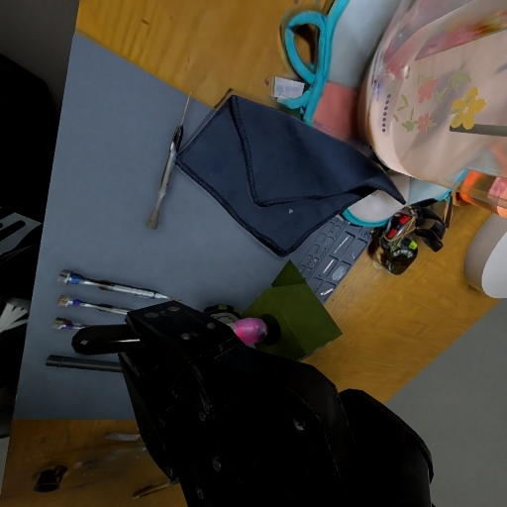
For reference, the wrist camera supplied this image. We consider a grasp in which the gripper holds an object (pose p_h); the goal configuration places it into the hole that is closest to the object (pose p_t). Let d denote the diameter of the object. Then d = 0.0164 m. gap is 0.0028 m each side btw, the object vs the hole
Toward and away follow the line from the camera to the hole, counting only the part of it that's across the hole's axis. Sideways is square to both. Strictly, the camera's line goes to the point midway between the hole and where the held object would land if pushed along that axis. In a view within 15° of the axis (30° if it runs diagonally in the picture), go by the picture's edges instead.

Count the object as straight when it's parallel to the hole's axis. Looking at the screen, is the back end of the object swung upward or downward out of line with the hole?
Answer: upward
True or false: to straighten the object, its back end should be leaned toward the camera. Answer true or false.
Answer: true
